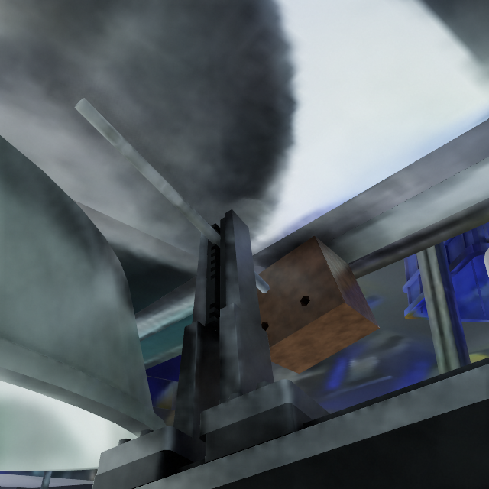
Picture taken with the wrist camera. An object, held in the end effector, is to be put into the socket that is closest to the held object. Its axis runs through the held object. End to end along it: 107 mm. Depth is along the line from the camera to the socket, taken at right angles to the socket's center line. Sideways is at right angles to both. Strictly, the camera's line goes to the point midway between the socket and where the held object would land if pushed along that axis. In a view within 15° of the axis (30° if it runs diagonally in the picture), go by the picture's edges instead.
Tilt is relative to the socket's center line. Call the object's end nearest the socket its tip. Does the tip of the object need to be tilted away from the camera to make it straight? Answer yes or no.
yes
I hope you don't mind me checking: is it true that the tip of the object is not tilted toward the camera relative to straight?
No
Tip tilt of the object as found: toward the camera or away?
As found, the tip is tilted 6° toward the camera.
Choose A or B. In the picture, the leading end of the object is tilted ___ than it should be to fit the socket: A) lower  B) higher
A
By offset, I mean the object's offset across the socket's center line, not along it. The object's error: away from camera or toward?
Away from the camera.
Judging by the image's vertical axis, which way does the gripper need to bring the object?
Up
